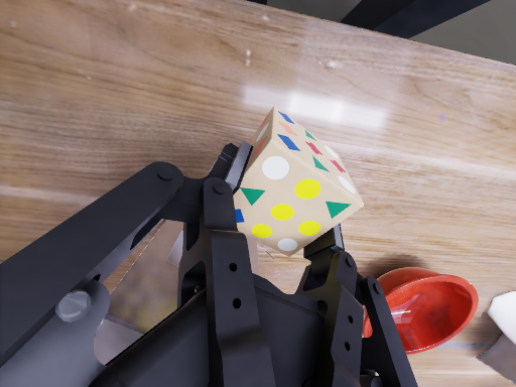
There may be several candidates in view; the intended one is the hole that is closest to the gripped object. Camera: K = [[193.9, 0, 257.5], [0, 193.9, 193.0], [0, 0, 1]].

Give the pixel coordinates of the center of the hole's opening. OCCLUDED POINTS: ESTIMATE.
(216, 252)

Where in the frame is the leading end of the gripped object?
(257, 208)

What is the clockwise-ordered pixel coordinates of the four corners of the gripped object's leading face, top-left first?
(230, 167), (286, 201), (289, 258), (210, 218)

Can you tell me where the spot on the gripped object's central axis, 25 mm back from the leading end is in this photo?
(278, 185)

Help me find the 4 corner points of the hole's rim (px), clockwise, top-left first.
(192, 211), (246, 247), (247, 304), (165, 260)

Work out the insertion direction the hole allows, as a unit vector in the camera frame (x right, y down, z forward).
[-0.64, 0.72, 0.25]

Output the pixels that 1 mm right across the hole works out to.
1.3

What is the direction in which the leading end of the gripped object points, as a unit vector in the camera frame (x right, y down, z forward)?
[-0.56, 0.63, 0.54]

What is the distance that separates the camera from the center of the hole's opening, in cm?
15.9 cm

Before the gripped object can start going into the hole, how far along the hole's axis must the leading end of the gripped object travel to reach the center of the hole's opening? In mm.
48.4 mm

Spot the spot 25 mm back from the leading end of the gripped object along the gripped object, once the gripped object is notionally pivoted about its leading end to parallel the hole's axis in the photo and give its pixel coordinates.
(280, 182)

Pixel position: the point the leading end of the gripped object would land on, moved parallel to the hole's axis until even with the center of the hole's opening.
(216, 252)

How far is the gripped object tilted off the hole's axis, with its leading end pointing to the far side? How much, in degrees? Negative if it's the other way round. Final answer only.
18

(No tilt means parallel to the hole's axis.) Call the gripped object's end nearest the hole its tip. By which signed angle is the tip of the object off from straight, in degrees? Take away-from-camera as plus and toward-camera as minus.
+18°

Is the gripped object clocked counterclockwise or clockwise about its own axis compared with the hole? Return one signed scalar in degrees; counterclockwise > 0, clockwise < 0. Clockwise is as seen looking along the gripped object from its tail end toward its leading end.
3

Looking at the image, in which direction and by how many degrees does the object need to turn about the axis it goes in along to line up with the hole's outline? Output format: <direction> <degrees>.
clockwise 3

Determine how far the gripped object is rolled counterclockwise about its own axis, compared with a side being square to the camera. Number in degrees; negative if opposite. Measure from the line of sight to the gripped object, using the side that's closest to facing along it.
23
